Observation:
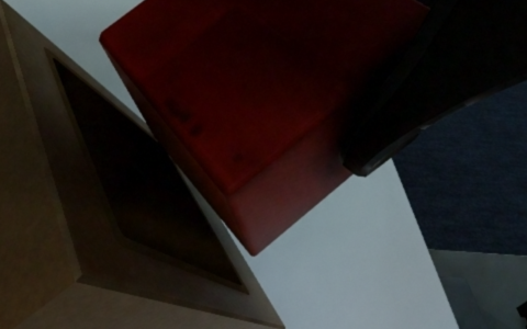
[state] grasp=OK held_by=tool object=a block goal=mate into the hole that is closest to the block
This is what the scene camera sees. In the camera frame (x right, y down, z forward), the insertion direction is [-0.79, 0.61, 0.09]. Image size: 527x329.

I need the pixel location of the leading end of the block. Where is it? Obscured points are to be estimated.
(177, 156)
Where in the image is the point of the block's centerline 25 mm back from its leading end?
(257, 95)
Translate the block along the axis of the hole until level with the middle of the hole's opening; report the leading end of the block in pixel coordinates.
(149, 177)
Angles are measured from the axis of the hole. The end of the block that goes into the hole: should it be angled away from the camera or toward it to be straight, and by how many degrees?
Away from the camera, 13°
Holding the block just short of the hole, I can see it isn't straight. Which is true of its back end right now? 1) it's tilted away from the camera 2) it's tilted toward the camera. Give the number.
1
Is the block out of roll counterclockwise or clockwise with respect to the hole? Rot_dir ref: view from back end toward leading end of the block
Counterclockwise
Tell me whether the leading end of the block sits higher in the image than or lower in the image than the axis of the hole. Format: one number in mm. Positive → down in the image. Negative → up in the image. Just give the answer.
0.2
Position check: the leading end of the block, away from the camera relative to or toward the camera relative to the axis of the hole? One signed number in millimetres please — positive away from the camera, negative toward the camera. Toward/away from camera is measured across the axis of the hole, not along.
-2.4
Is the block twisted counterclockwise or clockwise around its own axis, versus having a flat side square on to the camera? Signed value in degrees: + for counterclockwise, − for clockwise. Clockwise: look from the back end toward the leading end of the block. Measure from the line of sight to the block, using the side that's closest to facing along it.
-29
